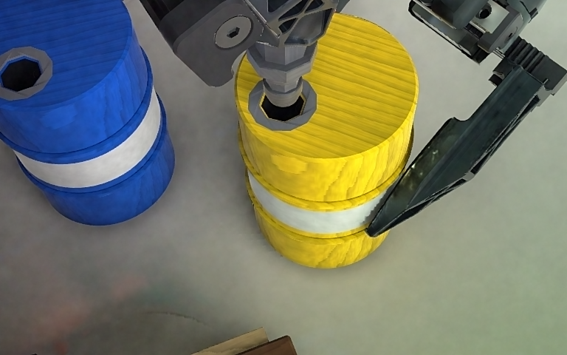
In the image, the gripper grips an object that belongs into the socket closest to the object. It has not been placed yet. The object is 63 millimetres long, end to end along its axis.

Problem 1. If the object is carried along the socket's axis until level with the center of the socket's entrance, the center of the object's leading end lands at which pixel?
(283,106)
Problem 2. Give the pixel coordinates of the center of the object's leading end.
(283,95)
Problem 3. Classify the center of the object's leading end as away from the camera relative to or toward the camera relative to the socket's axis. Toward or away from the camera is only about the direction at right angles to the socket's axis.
toward
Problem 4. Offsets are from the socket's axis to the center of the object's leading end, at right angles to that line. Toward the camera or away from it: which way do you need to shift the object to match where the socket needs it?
Away
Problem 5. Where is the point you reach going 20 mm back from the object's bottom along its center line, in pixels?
(282,53)
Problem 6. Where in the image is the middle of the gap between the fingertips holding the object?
(294,21)
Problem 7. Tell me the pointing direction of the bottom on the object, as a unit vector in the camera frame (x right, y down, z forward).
[0.01, 0.51, 0.86]
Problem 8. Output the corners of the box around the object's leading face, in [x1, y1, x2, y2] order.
[266, 81, 299, 108]
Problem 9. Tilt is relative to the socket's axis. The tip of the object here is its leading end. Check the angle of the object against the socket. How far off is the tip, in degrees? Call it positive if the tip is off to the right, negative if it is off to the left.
-2°
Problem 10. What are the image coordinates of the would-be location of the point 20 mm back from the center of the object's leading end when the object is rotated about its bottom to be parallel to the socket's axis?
(279,54)
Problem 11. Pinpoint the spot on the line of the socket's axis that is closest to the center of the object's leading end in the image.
(281,90)
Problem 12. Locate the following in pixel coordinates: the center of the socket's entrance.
(282,102)
